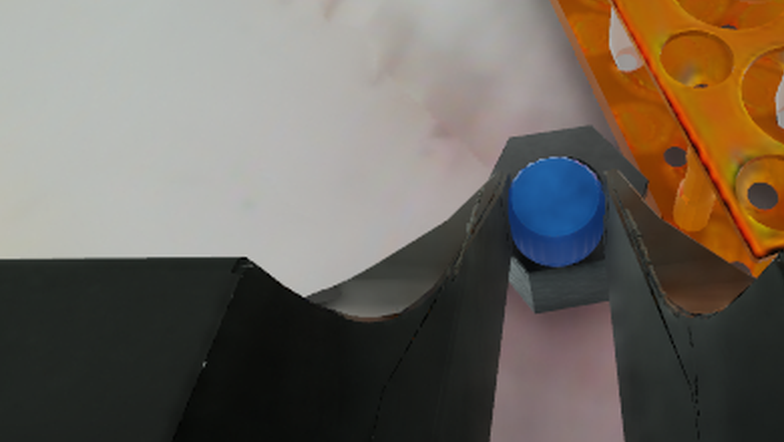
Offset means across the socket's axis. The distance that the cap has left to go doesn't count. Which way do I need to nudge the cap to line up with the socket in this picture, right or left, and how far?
Right, 1.7 mm

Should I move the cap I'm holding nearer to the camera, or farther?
I should move it farther.
